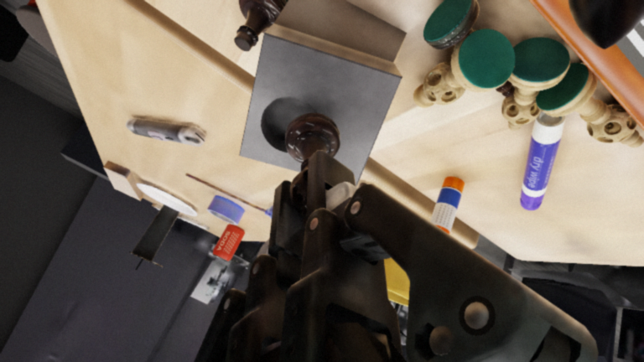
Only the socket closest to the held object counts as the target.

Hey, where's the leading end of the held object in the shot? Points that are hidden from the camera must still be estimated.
[312, 135]
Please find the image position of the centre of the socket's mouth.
[290, 126]
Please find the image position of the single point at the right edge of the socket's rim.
[320, 132]
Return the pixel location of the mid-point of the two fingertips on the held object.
[313, 178]
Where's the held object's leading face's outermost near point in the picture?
[318, 111]
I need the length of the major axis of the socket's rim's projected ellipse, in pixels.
61
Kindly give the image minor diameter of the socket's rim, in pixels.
55
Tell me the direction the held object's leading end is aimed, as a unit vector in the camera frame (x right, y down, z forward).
[-0.04, -0.65, 0.76]
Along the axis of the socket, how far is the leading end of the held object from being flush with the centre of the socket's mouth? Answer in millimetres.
12.8 mm
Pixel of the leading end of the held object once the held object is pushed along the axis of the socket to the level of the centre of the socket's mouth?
[313, 126]
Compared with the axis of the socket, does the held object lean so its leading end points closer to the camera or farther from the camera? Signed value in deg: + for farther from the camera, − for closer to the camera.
-9
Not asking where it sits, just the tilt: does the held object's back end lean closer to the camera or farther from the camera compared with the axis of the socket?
farther
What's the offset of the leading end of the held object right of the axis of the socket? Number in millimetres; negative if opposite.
12.4
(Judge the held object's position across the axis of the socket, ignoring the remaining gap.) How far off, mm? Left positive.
-12.4 mm
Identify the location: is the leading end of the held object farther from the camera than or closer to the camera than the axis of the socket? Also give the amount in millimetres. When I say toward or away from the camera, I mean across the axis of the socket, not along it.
2.9 mm closer
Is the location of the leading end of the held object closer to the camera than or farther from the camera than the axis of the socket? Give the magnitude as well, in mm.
2.9 mm closer
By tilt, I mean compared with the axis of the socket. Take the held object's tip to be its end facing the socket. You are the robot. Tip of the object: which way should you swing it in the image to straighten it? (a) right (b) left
a
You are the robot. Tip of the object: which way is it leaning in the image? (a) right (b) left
b
